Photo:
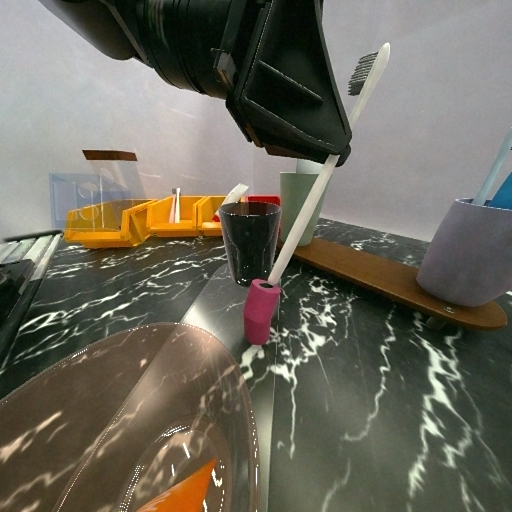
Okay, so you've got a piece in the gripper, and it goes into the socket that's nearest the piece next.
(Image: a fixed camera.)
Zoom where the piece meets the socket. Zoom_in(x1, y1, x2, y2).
zoom_in(230, 210, 330, 310)
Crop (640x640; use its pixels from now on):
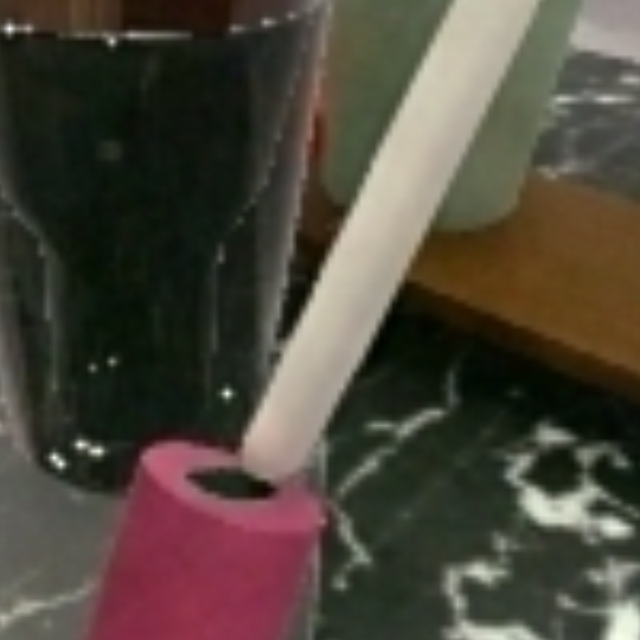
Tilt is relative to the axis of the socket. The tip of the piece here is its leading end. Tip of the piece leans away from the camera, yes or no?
Yes
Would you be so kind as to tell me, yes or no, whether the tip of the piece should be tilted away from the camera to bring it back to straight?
No
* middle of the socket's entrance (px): [233, 483]
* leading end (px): [262, 477]
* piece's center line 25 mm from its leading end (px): [334, 331]
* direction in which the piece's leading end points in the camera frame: [-0.38, 0.89, 0.25]
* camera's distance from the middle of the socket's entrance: 14.6 cm
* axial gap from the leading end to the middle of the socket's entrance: 2.3 mm
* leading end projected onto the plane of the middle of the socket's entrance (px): [258, 491]
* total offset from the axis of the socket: 3.9 mm
